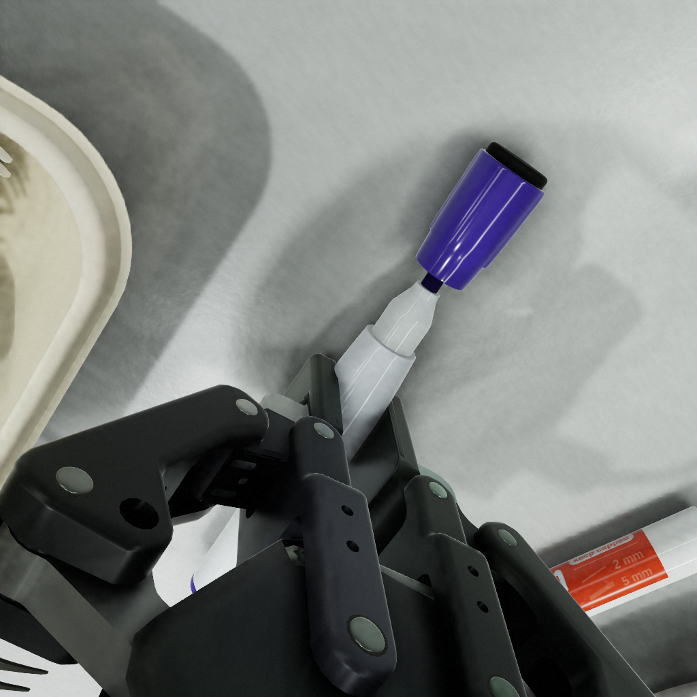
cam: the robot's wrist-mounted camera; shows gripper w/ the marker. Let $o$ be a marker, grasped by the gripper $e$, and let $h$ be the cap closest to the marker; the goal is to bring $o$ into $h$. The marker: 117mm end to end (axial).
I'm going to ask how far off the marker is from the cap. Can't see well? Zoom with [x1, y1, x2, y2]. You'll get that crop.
[340, 230, 480, 370]
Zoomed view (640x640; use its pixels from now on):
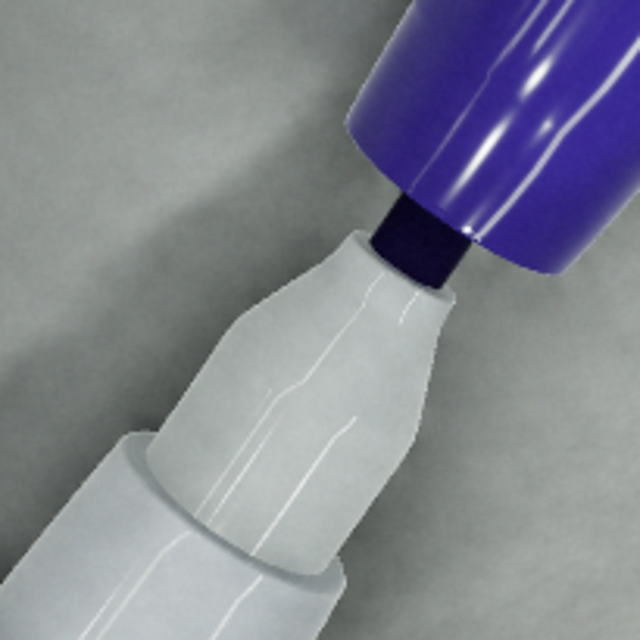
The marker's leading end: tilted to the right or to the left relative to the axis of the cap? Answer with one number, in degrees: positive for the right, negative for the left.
-1
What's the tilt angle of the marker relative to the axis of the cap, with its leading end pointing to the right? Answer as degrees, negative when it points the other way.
-1
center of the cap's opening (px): [454, 195]
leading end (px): [450, 196]
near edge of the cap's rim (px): [440, 215]
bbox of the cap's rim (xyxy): [358, 126, 550, 265]
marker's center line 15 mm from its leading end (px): [297, 417]
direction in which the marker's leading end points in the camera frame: [0.53, -0.79, -0.32]
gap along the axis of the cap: 0.2 mm
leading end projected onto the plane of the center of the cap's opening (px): [452, 193]
